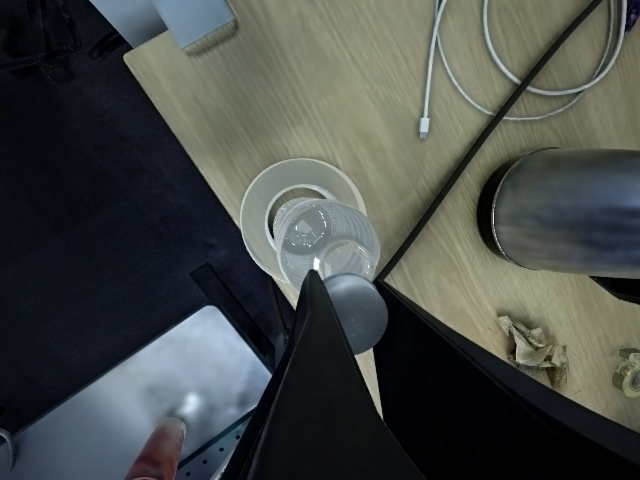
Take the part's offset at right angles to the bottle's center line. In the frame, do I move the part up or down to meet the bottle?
up
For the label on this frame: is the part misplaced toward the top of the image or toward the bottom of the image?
Bottom
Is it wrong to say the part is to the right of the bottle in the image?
Yes
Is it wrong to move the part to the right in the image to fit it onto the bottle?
No
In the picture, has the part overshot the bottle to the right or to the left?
It has overshot to the left.
